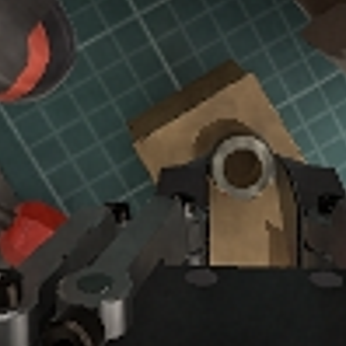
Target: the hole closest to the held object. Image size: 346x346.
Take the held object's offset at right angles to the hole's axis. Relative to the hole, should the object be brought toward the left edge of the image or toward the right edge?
It should be brought toward the left edge.
